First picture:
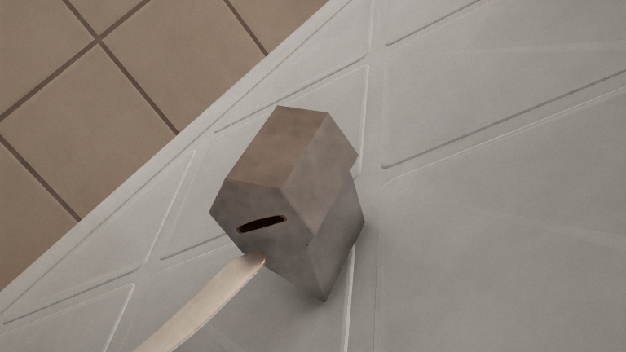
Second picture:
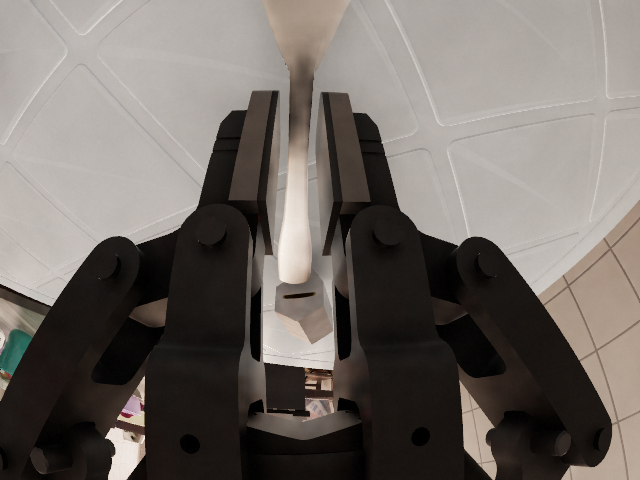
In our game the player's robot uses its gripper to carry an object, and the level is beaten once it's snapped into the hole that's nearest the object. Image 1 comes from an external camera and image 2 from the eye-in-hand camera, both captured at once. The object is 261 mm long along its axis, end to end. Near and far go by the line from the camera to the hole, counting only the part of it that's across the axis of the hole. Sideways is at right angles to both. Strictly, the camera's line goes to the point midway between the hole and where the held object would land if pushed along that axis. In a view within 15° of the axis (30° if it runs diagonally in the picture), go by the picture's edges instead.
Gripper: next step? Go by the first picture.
Swing the object's tail end 14° to the right and 8° toward the viewer, pivoting on its leading end. Shift the object 3.9 mm to the left and 1.4 mm toward the viewer. Then slide it straight in.
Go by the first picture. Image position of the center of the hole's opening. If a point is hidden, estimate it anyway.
(260, 223)
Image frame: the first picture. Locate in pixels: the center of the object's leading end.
(258, 252)
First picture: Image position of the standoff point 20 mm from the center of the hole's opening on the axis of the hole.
(227, 275)
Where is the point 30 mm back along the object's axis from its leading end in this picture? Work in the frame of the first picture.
(179, 325)
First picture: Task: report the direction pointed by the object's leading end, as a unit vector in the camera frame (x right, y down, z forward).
[0.62, -0.55, 0.56]
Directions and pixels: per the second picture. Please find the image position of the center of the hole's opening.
(298, 295)
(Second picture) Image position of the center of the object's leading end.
(294, 282)
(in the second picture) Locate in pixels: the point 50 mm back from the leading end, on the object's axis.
(293, 232)
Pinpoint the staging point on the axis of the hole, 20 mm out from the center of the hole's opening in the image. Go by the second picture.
(289, 276)
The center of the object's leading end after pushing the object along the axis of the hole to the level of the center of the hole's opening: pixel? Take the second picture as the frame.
(297, 290)
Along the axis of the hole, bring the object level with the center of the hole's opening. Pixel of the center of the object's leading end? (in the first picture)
(270, 233)
